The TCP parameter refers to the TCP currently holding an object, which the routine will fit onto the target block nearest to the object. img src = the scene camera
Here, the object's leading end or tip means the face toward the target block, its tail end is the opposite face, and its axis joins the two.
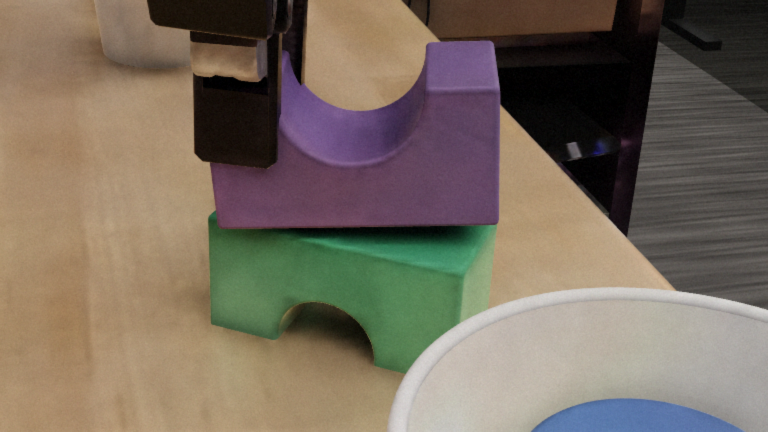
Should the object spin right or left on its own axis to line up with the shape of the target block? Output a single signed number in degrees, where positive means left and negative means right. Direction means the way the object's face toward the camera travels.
17.5
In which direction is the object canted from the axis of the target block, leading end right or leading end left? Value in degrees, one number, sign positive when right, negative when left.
5.2
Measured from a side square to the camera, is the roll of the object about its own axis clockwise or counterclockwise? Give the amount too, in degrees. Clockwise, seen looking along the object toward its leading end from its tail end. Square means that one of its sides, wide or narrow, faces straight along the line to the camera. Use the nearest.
Clockwise, 5.1°
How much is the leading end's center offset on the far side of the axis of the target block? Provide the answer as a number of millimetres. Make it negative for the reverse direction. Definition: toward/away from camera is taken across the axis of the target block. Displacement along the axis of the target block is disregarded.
1.4
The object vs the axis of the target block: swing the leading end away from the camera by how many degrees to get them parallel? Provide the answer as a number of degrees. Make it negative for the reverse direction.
-0.4
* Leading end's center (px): (361, 197)
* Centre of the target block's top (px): (355, 214)
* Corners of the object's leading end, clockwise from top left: (240, 170), (493, 166), (499, 227), (217, 231)
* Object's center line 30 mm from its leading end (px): (355, 97)
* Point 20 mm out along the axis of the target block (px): (357, 149)
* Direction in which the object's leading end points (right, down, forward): [0.04, 0.88, 0.46]
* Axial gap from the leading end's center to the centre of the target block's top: 4.9 mm
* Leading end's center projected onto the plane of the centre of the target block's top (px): (360, 212)
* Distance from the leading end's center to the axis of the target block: 2.1 mm
